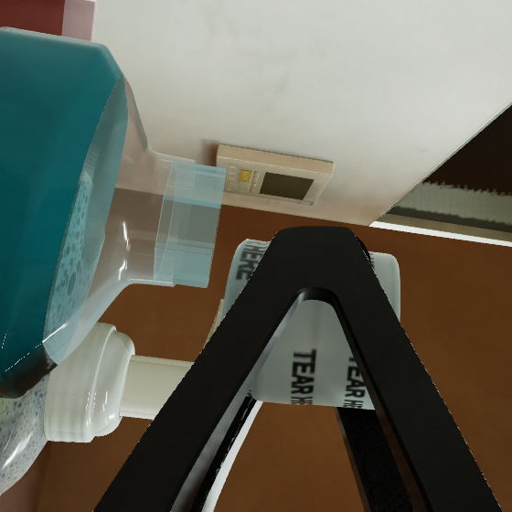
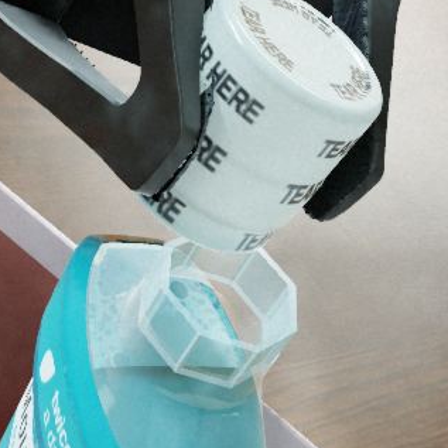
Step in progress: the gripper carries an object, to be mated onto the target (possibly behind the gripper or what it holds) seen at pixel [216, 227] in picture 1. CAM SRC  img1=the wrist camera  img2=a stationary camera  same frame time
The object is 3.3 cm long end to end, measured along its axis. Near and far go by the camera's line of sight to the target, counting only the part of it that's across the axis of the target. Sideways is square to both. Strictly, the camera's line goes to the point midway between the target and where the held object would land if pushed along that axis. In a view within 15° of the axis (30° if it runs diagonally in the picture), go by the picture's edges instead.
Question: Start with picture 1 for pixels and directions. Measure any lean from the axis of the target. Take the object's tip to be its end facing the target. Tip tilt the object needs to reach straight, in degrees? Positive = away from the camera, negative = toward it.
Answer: -10°
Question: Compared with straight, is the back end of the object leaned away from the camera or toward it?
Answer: Toward the camera
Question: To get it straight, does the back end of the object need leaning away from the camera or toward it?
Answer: Away from the camera
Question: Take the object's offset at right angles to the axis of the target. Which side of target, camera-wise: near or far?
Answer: Near.
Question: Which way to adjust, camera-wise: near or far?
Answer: Far.
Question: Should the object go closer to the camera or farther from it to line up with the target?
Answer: Farther
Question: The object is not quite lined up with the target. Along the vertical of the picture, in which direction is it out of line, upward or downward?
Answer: Downward
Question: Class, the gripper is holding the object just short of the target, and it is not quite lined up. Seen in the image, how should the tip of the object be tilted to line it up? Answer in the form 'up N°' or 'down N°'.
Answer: up 2°
